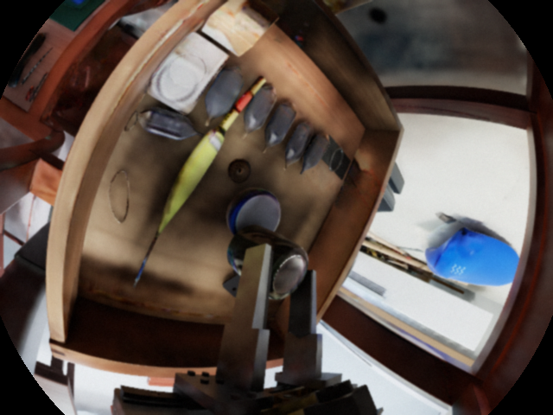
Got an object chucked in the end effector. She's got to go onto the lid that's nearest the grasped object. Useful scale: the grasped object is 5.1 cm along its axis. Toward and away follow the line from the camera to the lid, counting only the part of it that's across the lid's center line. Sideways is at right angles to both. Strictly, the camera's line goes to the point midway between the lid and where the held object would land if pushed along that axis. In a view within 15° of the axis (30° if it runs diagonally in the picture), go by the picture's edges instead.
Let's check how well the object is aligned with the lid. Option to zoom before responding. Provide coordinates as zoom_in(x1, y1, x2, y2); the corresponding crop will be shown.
zoom_in(140, 160, 310, 330)
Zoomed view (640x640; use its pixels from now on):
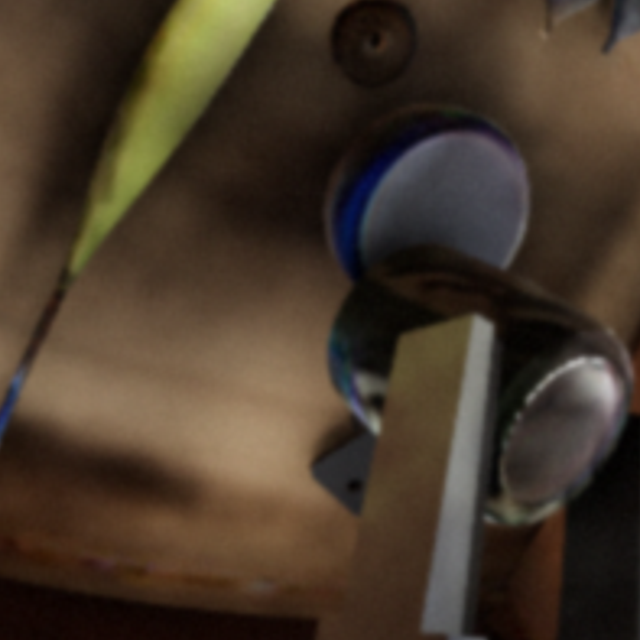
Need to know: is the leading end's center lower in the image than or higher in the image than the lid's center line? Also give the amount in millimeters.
23.3 mm lower
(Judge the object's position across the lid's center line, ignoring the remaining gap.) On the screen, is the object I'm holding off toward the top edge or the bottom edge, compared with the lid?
bottom
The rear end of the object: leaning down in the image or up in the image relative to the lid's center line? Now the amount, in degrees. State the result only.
7 degrees up
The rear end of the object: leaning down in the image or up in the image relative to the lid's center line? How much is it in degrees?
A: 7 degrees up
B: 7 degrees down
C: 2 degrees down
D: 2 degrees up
A
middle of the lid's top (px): [446, 220]
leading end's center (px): [403, 328]
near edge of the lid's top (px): [374, 159]
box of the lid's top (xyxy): [349, 117, 532, 317]
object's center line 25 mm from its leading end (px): [473, 369]
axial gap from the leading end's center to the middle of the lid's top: 4.4 mm
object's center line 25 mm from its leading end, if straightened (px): [466, 383]
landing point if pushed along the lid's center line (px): [394, 319]
